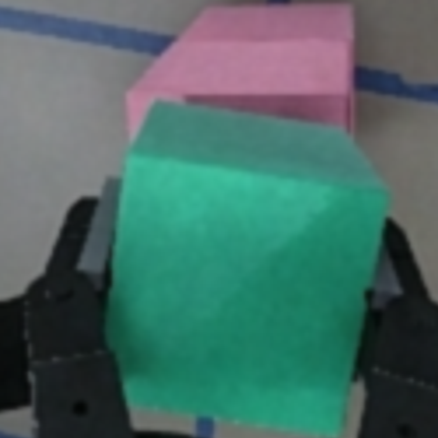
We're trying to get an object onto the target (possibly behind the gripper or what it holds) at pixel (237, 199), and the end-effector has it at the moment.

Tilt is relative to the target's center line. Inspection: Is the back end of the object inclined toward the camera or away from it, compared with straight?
The back end is inclined 9° toward the camera.
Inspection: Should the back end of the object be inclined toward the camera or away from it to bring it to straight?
The back end should be inclined 9° away from the camera.
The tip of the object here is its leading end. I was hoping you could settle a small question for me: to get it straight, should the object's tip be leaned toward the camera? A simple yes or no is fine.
Yes
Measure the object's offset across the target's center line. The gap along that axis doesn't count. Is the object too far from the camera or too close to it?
Too close to the camera, by 2.9 mm.
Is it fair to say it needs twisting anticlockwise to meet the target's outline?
Yes
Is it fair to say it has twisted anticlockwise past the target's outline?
No
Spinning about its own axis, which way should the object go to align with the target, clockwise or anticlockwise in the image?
It should go anticlockwise.
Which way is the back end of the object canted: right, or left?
It's canted right.
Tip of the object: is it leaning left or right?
Left.
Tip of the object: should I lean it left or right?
Right.
